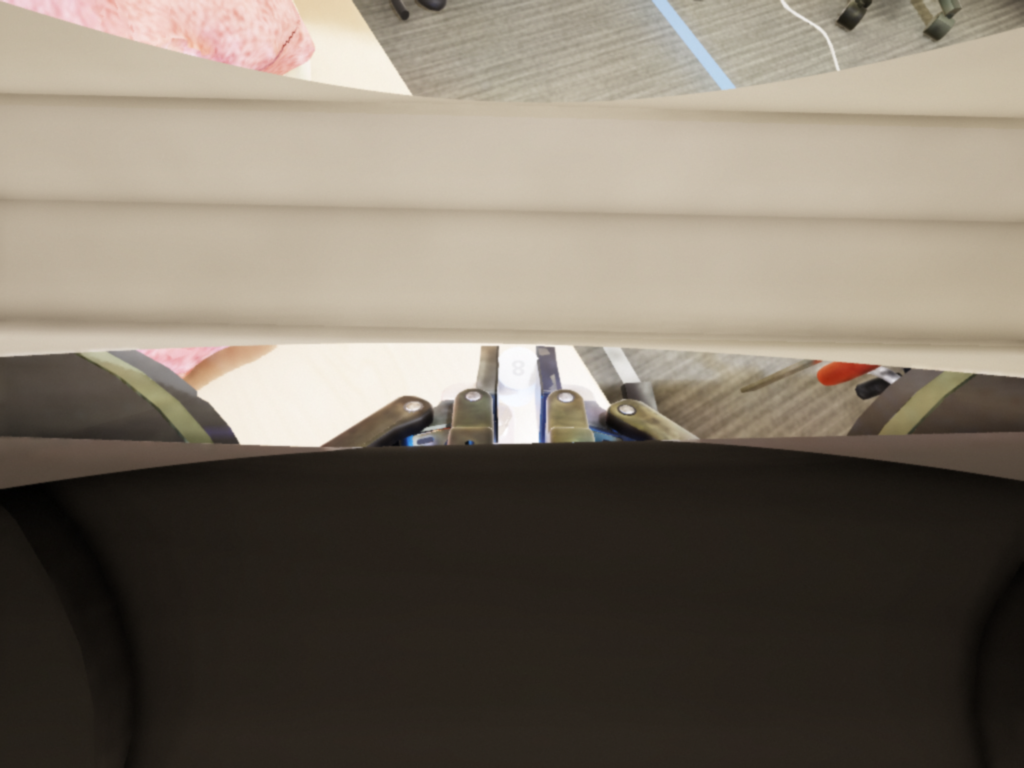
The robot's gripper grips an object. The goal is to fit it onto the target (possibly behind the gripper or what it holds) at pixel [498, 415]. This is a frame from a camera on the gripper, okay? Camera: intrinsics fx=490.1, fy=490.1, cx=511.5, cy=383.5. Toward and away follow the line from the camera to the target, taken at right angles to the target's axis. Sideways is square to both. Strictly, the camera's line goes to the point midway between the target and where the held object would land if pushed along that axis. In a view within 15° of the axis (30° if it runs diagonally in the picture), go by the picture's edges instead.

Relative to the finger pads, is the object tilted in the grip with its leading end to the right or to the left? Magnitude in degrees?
0°
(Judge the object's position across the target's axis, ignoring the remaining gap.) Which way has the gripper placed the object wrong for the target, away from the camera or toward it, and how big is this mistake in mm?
Away from the camera, 4.8 mm.
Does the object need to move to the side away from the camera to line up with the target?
No
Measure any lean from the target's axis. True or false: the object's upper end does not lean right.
true
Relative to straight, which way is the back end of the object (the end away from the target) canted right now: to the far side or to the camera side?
Camera side
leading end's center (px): (516, 386)
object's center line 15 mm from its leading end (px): (517, 377)
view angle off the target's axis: 17°
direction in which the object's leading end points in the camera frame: [-0.02, 0.25, 0.97]
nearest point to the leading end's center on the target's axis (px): (510, 395)
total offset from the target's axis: 4.9 mm
